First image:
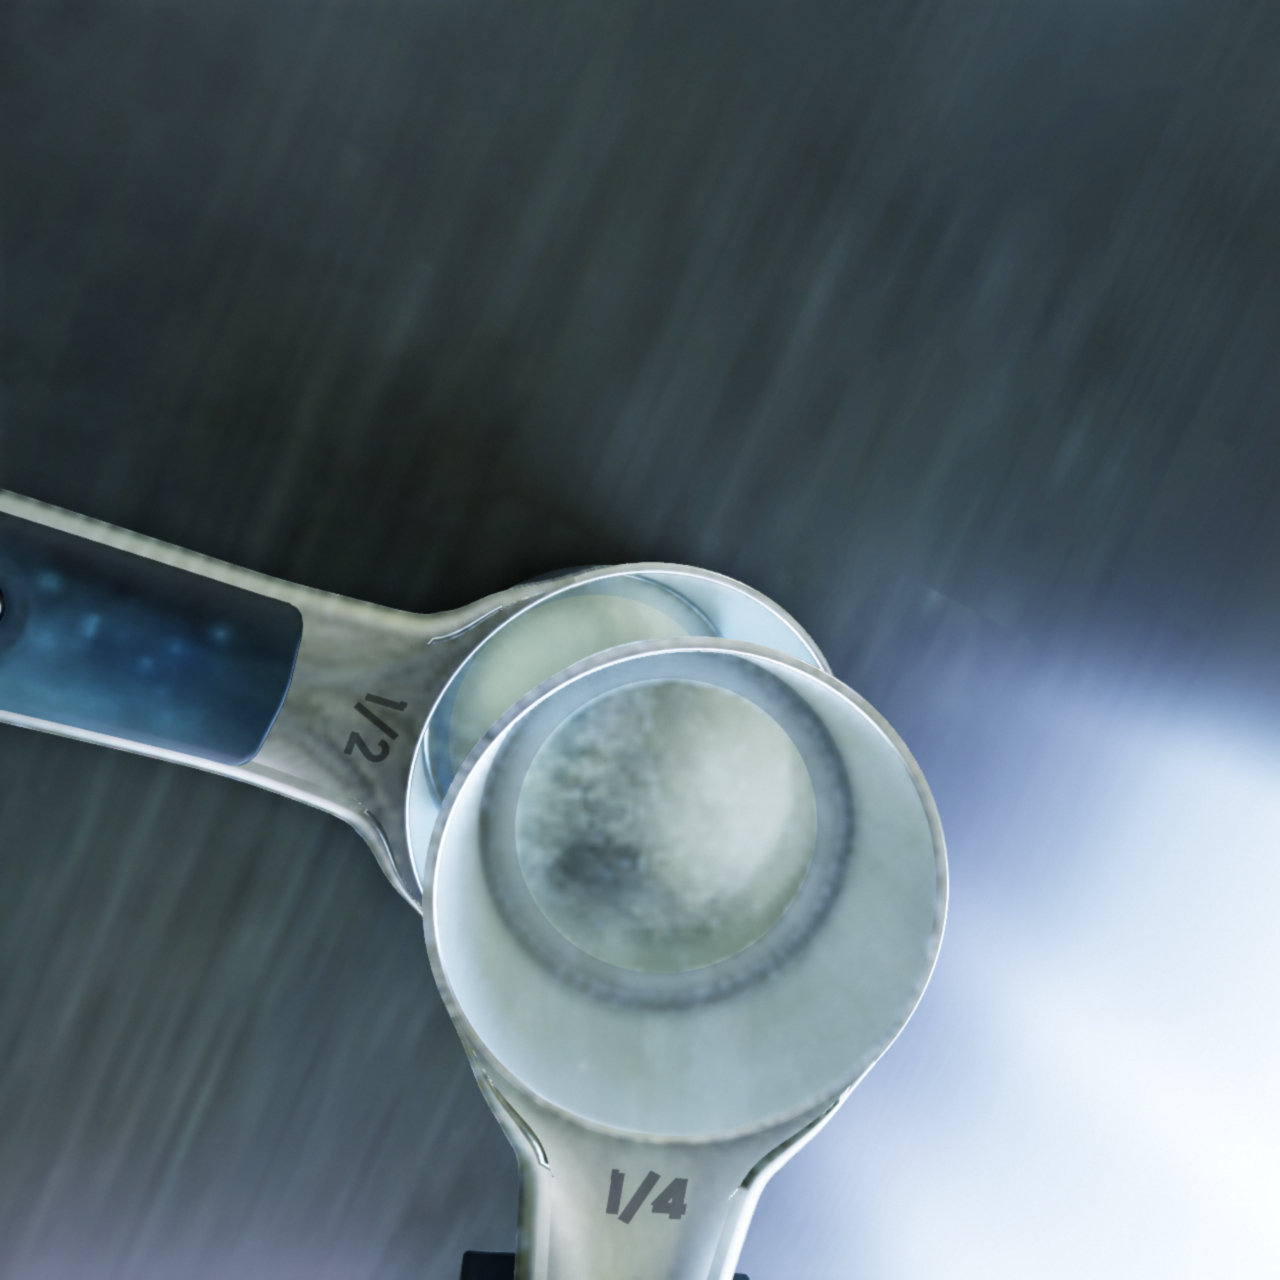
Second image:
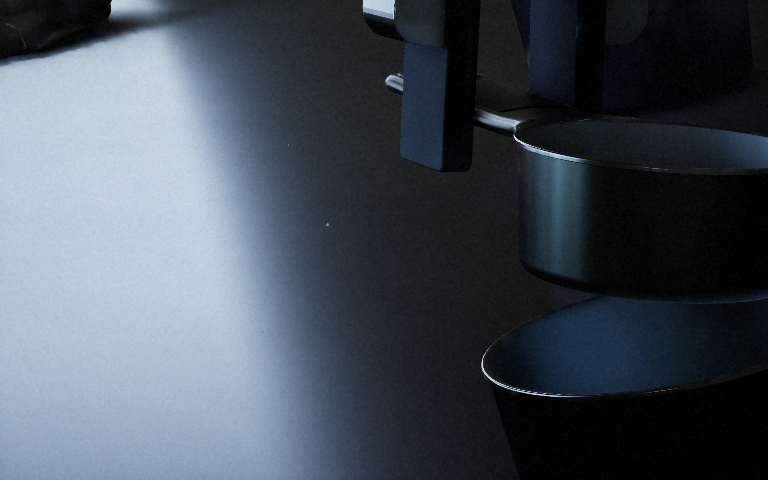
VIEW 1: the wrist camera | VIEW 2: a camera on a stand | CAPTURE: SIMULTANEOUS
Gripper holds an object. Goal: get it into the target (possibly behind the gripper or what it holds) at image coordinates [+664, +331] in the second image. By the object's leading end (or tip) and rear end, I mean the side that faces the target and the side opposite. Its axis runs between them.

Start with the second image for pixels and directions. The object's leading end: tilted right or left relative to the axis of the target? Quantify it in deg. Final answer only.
14° left
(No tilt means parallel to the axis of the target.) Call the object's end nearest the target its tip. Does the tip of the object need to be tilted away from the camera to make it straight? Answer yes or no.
yes
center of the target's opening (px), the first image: (644,799)
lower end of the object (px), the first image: (667,826)
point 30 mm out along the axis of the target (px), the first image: (719,892)
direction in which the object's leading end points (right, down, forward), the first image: [-0.07, -0.10, 0.99]
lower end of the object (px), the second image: (656,275)
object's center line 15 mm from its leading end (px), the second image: (662,198)
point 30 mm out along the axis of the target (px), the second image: (637,183)
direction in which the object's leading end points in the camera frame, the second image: [-0.05, 0.98, 0.19]
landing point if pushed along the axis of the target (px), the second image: (666,331)
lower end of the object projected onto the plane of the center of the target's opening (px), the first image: (643,796)
